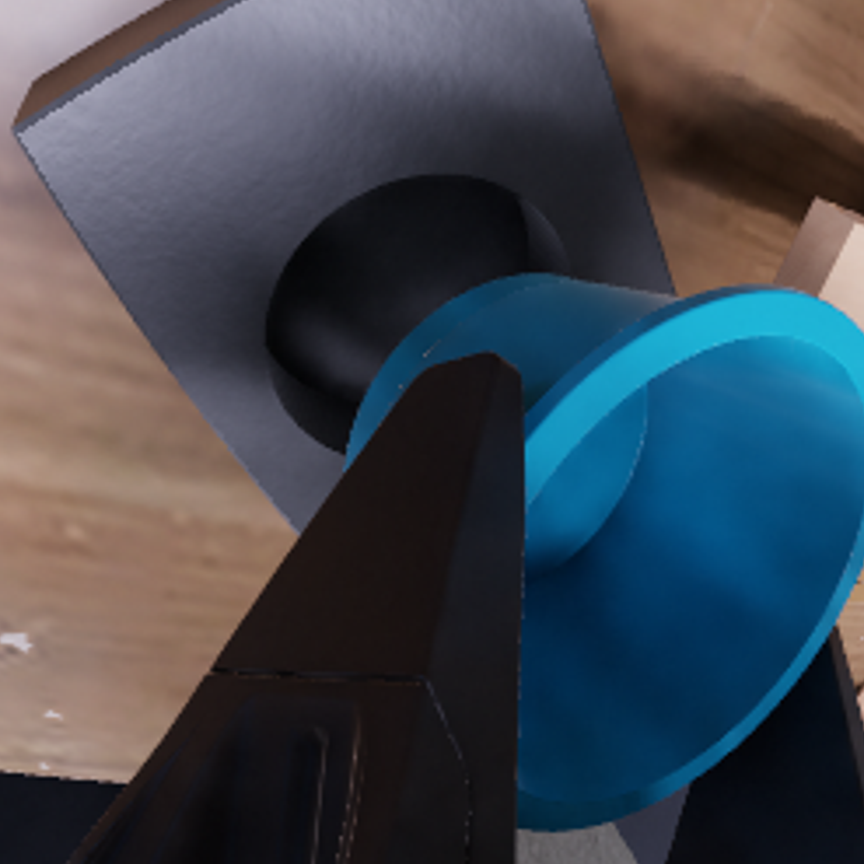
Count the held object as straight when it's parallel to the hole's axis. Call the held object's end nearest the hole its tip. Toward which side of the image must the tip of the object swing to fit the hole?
Right

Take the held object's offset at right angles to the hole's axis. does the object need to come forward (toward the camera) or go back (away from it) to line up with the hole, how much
back, 6 mm

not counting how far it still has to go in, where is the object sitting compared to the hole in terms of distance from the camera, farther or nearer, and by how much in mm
nearer, 6 mm

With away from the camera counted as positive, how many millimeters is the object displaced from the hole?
-6 mm
